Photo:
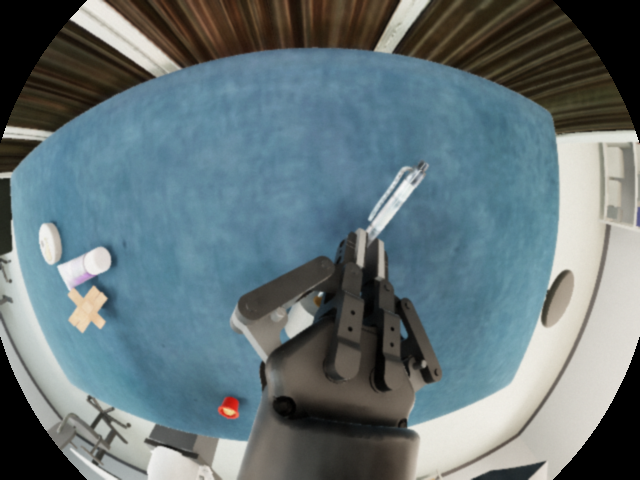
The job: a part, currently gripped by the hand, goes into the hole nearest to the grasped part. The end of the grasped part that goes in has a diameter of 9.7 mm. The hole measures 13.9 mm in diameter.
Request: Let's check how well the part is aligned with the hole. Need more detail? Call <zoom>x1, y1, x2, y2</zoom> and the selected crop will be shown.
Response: <zoom>260, 250, 360, 350</zoom>
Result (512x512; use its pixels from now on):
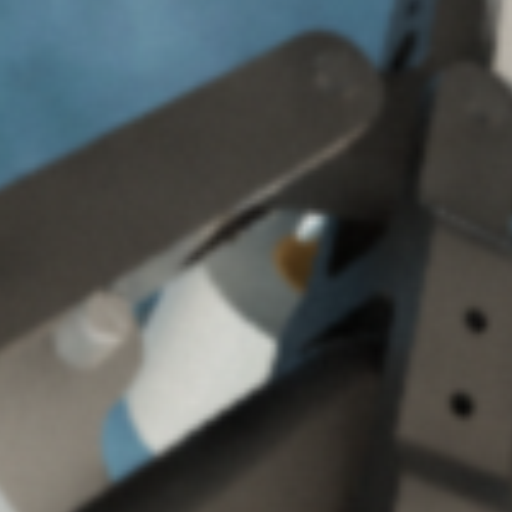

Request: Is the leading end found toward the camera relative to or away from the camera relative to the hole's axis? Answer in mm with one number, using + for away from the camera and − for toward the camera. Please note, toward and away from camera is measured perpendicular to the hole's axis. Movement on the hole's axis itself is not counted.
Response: -2.8

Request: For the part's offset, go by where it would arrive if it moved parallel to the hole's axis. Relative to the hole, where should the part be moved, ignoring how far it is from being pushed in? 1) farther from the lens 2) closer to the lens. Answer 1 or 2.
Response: 1

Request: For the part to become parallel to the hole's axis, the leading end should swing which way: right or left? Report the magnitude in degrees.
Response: Can't tell exactly from this view: probably between 1° left and 28° right. I'd look again from closer, or from another side.

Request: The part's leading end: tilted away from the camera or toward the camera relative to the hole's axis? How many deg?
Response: Can't tell exactly from this view: somewhere between 10° toward and 20° away. A closer look or another angle would help.
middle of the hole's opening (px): [316, 267]
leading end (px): [305, 235]
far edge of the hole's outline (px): [327, 246]
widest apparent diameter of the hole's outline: 76 px
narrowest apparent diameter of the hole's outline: 48 px
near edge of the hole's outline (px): [304, 289]
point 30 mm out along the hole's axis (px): [385, 149]
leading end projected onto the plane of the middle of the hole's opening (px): [289, 263]
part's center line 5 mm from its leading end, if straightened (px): [315, 216]
